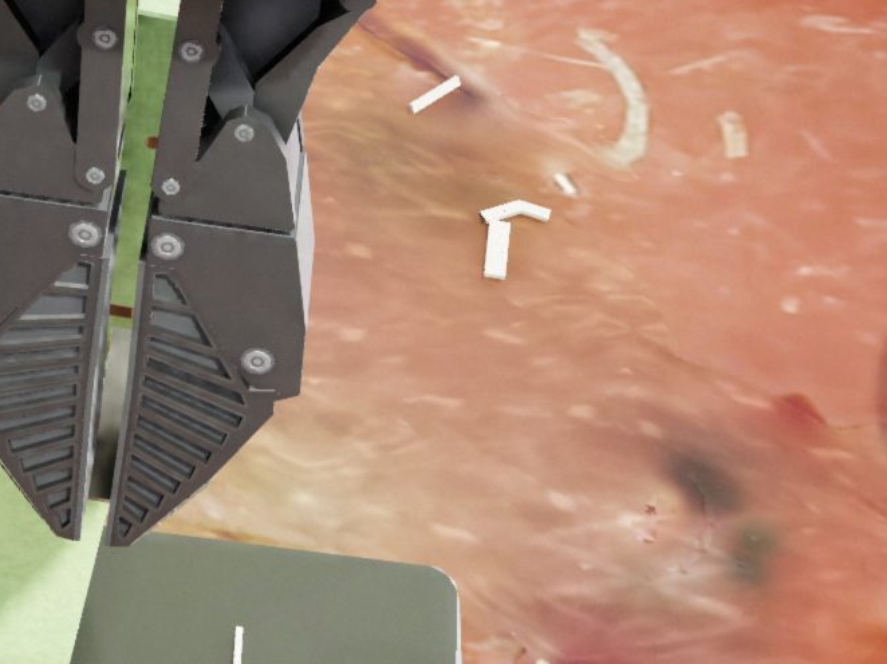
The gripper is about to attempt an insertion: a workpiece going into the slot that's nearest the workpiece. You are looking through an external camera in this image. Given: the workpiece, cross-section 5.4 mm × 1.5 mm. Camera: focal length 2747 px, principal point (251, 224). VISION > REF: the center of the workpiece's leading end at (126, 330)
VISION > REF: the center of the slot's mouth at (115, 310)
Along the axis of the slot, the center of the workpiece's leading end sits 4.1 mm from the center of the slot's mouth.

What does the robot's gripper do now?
Swing the workpiece's back end 16° toward the viewer, pivoting on its leading end. Move the workpiece 2.6 mm to the left and 0.7 mm toward the viewer. Then guide it straight in.
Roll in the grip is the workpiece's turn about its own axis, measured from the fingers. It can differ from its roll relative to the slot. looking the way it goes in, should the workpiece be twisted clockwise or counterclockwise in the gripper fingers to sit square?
counterclockwise
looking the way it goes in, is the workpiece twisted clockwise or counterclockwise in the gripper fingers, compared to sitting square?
clockwise
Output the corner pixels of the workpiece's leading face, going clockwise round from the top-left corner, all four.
(112, 325), (141, 331), (139, 334), (111, 329)
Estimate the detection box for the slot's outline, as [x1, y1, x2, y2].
[97, 302, 133, 318]
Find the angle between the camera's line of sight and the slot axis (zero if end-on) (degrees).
46°
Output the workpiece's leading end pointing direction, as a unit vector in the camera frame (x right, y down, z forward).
[0.11, -0.85, 0.51]
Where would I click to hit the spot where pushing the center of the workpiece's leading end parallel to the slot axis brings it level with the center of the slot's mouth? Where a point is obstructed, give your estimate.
(128, 314)
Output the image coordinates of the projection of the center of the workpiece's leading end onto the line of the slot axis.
(113, 325)
